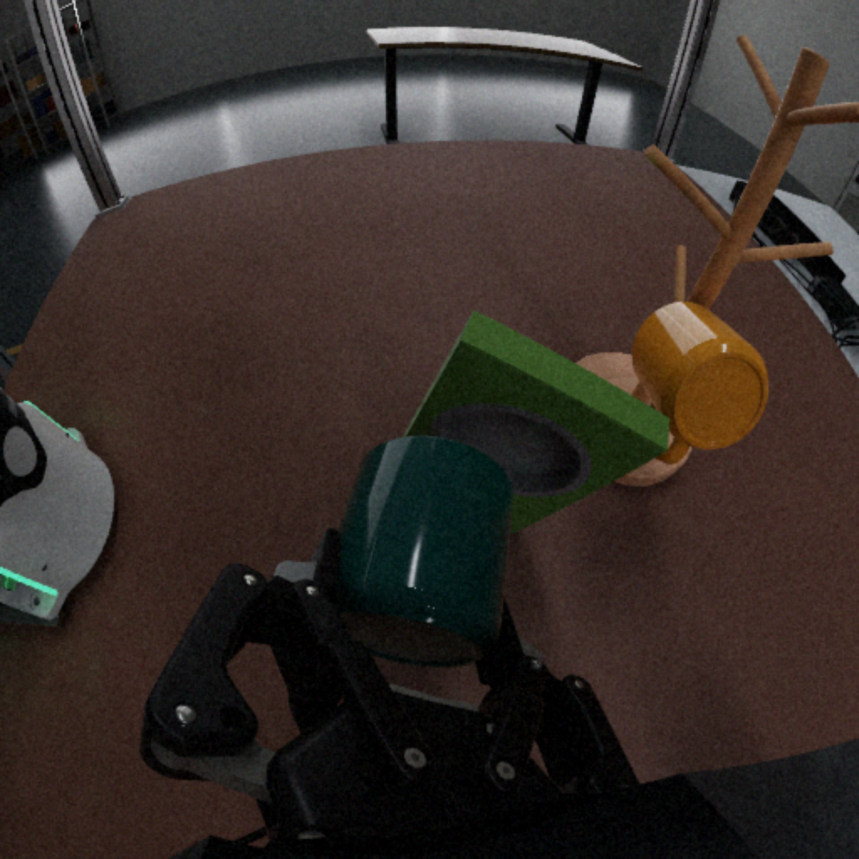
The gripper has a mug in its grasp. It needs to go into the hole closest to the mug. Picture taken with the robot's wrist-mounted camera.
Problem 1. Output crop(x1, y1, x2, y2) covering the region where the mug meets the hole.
crop(230, 230, 670, 670)
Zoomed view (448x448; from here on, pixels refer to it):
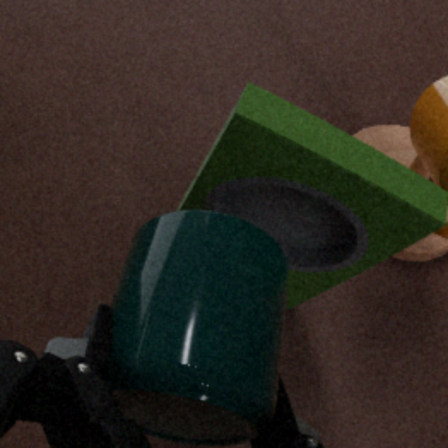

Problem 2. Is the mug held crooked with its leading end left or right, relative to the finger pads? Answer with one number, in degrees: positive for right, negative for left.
0

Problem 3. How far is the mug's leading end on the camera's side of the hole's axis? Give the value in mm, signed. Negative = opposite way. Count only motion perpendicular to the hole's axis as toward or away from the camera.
14.1

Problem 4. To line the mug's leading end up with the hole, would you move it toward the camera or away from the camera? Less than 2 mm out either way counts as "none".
away

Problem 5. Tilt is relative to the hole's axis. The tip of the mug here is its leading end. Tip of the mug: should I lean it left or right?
Right.

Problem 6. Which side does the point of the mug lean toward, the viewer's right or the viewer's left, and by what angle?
The viewer's left, 8°

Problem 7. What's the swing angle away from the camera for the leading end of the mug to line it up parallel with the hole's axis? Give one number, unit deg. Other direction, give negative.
-14
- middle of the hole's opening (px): (284,231)
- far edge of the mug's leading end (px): (201,307)
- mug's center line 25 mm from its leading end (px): (198,312)
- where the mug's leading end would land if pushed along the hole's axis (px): (233,199)
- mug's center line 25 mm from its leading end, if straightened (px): (189,315)
